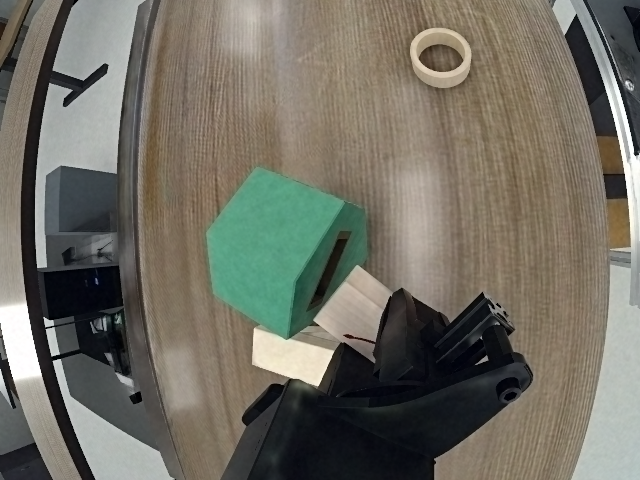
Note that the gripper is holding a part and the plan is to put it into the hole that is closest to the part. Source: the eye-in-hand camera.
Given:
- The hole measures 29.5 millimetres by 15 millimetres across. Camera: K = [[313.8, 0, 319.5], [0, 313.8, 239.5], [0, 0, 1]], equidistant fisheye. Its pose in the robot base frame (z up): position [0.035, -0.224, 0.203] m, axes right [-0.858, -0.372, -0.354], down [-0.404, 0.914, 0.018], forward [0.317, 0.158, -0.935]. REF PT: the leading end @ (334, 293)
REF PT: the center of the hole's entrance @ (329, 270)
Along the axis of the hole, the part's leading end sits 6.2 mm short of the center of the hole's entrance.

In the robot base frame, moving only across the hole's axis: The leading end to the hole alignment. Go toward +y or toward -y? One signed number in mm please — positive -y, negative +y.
7.3
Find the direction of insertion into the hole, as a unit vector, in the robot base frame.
[1.00, 0.00, 0.00]
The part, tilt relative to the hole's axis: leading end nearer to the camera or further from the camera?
nearer
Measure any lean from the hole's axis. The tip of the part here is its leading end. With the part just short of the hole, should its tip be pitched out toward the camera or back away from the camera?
Back away from the camera
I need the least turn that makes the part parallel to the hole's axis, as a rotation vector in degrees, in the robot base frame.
[0, 9, 14]
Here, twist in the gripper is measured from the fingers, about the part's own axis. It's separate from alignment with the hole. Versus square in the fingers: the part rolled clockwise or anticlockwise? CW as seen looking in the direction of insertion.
anticlockwise
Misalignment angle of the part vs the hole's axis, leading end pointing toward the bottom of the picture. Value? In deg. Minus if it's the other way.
-11
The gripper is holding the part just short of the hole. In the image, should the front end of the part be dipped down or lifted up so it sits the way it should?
down
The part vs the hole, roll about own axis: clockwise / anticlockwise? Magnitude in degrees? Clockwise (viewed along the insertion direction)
anticlockwise, 24°
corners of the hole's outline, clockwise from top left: (337, 239), (347, 238), (322, 297), (310, 304)
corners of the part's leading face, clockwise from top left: (357, 263), (344, 281), (312, 320), (325, 302)
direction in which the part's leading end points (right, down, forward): [-0.79, -0.61, 0.11]
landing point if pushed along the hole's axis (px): (321, 286)
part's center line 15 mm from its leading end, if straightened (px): (366, 309)
